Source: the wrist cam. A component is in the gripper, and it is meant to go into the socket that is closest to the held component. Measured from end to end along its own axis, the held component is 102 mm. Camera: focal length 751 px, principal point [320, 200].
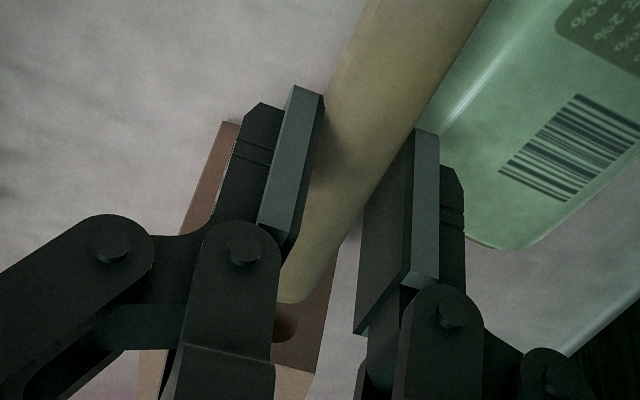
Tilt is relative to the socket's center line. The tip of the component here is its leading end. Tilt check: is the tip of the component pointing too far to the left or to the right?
left
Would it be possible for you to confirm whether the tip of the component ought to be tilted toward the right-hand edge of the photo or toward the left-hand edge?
It ought to be tilted toward the right-hand edge.
